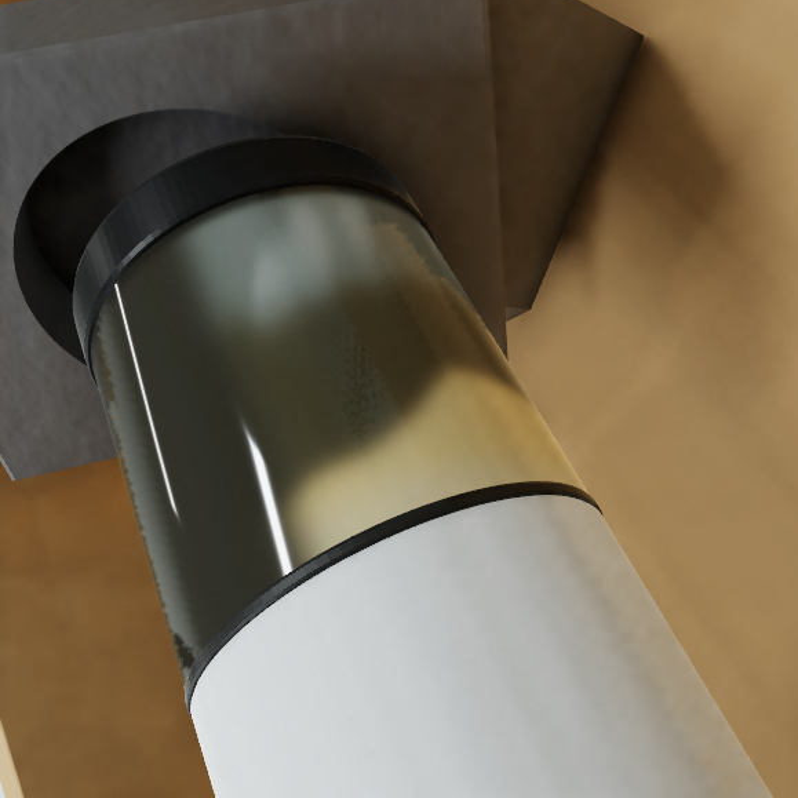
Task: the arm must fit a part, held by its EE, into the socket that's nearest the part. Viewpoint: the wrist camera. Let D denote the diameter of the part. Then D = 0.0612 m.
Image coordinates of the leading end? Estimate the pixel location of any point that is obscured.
(255, 277)

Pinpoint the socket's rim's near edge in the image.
(179, 108)

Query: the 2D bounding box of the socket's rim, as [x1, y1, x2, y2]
[14, 108, 361, 393]

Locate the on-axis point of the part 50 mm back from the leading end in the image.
(360, 511)

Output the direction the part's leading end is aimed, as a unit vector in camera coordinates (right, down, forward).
[-0.42, -0.73, 0.54]

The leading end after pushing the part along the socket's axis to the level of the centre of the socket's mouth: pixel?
(251, 244)

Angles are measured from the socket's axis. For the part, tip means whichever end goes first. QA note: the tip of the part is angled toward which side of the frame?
Left

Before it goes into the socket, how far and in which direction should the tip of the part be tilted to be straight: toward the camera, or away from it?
12° away from the camera

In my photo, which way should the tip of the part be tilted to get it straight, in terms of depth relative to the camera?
Away from the camera

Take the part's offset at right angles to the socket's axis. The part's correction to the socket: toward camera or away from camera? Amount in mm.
Away from camera, 4.3 mm.
